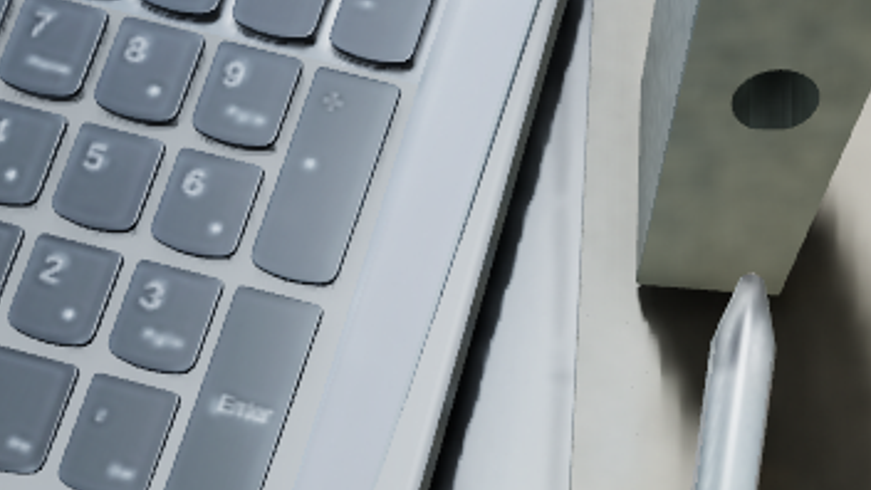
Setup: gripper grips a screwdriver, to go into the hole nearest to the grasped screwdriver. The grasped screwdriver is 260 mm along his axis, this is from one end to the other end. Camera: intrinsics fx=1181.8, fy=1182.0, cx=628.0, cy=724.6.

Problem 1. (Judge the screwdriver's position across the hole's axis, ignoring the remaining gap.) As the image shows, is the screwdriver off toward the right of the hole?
No

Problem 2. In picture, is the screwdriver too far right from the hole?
No

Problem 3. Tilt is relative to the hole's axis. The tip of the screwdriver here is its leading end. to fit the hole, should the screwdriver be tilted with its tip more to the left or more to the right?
left

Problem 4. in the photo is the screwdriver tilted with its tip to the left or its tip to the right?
right

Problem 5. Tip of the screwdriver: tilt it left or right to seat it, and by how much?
Left by 7°

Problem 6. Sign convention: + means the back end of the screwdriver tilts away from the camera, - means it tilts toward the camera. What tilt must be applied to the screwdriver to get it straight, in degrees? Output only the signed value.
-6
